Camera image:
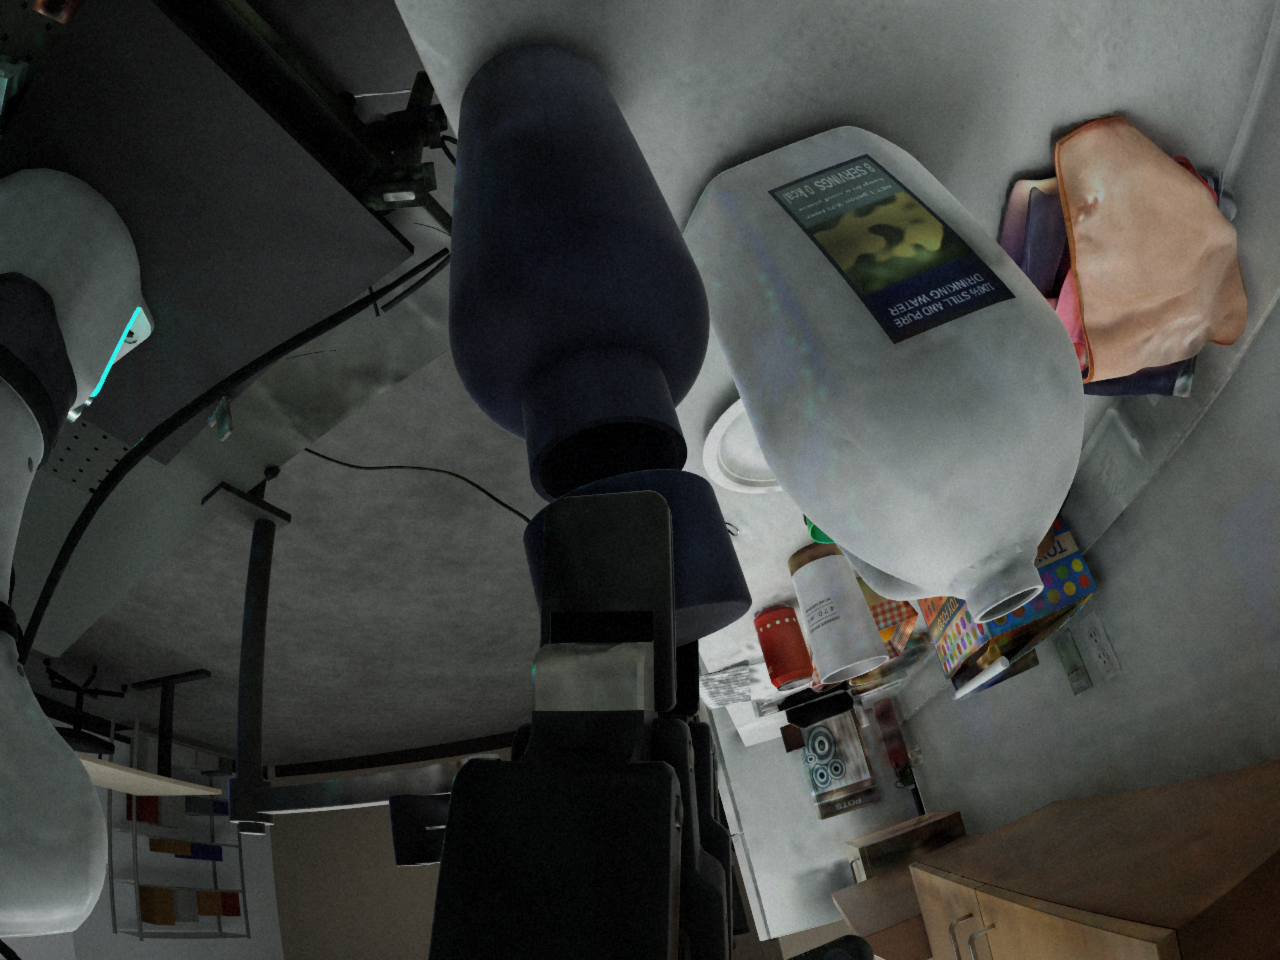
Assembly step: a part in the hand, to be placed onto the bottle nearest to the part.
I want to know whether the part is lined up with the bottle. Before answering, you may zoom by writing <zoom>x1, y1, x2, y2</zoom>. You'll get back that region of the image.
<zoom>460, 360, 760, 660</zoom>
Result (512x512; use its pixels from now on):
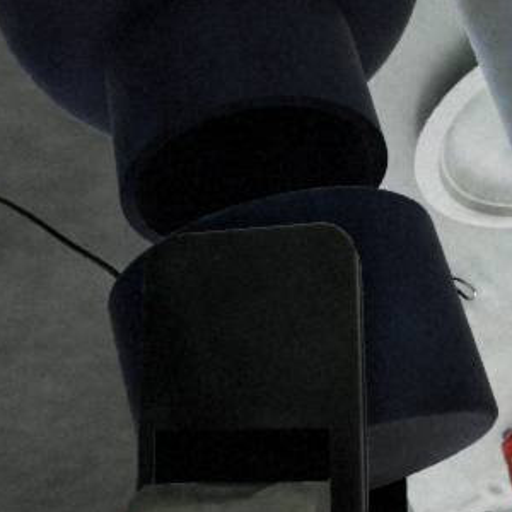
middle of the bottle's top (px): (255, 184)
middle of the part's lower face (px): (270, 268)
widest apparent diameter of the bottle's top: 272 px
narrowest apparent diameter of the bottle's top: 156 px
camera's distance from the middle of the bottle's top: 14.1 cm
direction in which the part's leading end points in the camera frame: [-0.27, -0.87, 0.42]
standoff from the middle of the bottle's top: 13 mm
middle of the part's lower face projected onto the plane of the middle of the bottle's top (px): (252, 183)
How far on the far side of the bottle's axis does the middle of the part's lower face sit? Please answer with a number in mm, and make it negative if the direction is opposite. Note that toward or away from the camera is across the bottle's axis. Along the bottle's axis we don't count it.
0
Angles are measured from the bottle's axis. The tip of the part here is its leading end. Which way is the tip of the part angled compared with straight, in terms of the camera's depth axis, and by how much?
Toward the camera, 8°
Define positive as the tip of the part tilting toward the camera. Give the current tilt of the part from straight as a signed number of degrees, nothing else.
8
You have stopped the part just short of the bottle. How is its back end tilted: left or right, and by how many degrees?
Right, 3°
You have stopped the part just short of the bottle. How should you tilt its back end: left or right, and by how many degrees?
Left, 3°
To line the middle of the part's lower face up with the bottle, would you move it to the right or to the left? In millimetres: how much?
0 mm
